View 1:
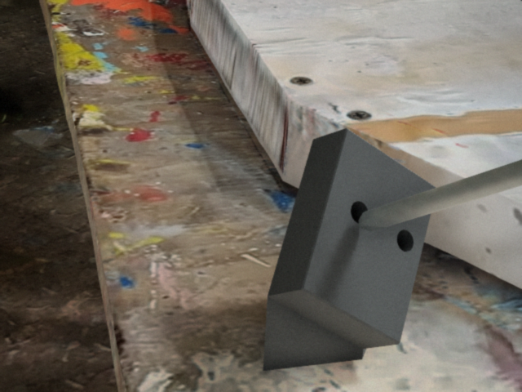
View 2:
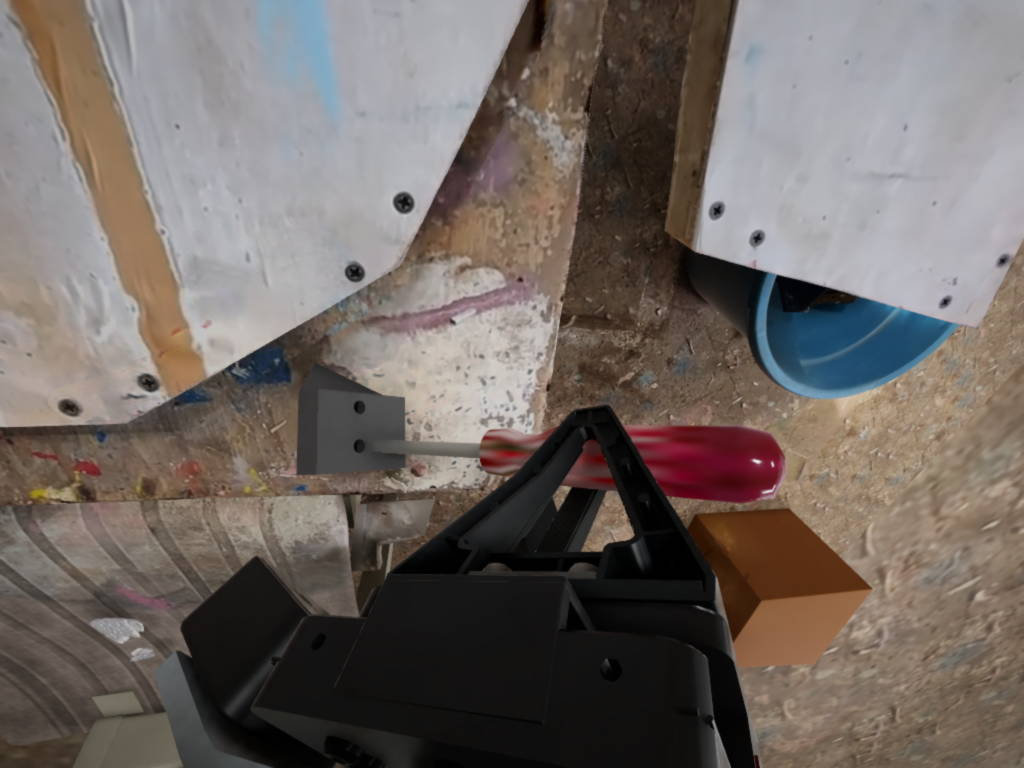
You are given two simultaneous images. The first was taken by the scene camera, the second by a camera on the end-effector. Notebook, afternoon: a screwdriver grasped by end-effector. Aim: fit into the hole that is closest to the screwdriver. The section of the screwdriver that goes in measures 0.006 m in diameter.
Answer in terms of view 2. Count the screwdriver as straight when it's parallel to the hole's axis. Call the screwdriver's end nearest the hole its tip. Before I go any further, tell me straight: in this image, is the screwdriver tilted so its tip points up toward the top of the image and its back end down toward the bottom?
Yes

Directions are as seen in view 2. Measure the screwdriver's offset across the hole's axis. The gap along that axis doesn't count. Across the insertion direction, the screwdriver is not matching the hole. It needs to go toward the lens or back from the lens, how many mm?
Toward the lens, 4 mm.
